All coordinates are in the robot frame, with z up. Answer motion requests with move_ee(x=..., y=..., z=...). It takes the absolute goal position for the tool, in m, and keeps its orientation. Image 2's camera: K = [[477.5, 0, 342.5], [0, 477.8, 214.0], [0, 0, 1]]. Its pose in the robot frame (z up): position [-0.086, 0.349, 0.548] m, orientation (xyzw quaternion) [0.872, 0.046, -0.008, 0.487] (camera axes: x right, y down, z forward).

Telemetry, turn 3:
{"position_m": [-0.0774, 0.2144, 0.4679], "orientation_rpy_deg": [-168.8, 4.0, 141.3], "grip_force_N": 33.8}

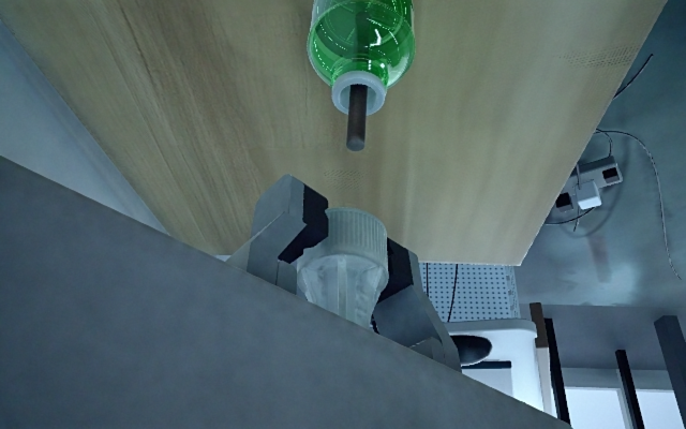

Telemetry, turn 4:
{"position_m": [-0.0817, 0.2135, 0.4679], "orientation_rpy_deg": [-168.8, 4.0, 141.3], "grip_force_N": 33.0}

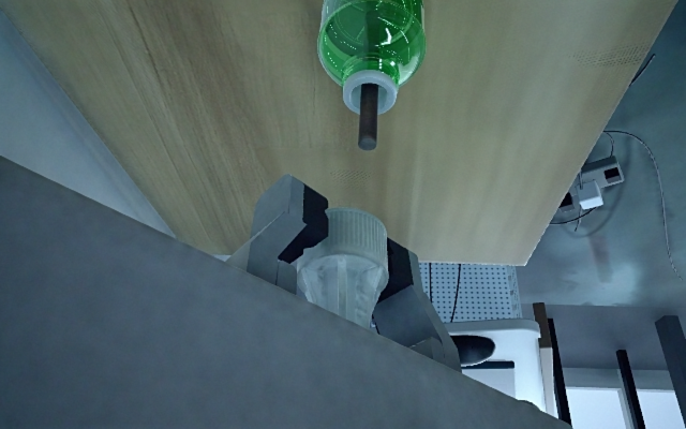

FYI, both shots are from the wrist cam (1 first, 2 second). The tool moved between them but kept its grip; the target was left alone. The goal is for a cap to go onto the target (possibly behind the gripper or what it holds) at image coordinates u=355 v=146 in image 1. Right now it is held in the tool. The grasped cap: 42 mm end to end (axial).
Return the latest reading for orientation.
[-168.8, 4.0, 141.3]
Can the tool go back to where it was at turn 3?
move_ee(x=-0.0774, y=0.2144, z=0.4679)
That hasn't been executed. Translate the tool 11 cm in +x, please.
move_ee(x=0.0283, y=0.2135, z=0.4679)
